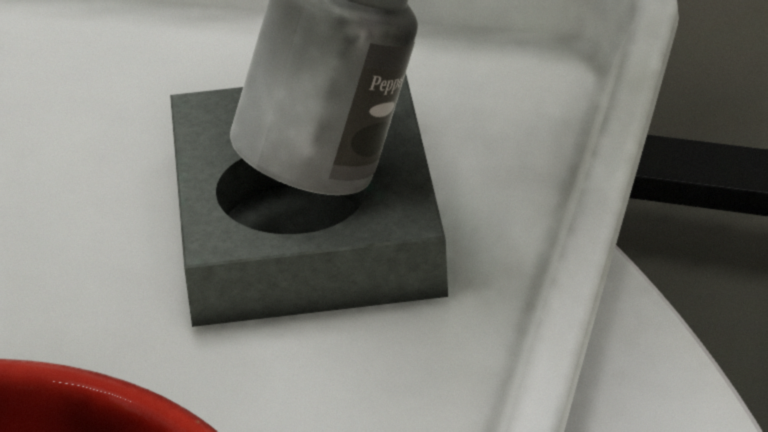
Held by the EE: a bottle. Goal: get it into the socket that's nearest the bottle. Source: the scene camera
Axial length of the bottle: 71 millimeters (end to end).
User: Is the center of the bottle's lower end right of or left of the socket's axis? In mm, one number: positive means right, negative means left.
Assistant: 2.8

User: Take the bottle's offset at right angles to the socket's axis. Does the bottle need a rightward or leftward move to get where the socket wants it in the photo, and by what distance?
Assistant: Leftward, 2.8 mm

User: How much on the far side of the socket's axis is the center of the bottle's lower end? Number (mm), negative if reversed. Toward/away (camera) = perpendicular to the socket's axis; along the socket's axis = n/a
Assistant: 1.7

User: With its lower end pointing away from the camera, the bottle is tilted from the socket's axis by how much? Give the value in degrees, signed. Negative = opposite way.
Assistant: -11

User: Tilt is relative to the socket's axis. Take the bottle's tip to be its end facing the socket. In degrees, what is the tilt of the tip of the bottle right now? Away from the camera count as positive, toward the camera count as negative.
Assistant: -11°

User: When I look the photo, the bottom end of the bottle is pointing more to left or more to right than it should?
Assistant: left

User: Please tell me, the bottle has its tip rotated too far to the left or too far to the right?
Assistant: Too far to the left.

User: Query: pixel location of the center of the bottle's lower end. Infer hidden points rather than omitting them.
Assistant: [298, 162]

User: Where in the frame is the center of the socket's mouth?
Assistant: [291, 188]

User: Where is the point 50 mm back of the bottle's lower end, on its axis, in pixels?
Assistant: [350, 3]

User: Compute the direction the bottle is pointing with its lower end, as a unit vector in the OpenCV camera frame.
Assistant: [-0.30, 0.88, 0.38]

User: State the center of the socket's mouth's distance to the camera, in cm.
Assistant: 65.7 cm

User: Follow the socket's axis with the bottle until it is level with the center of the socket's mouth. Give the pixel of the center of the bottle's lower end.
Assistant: [300, 184]

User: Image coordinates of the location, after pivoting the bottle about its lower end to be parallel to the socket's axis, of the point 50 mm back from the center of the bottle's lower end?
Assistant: [285, 13]

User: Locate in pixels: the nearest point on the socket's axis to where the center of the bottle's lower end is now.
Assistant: [289, 166]

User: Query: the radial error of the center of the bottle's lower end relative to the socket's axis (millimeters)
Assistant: 3.3 mm

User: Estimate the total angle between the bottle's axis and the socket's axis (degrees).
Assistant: 24°
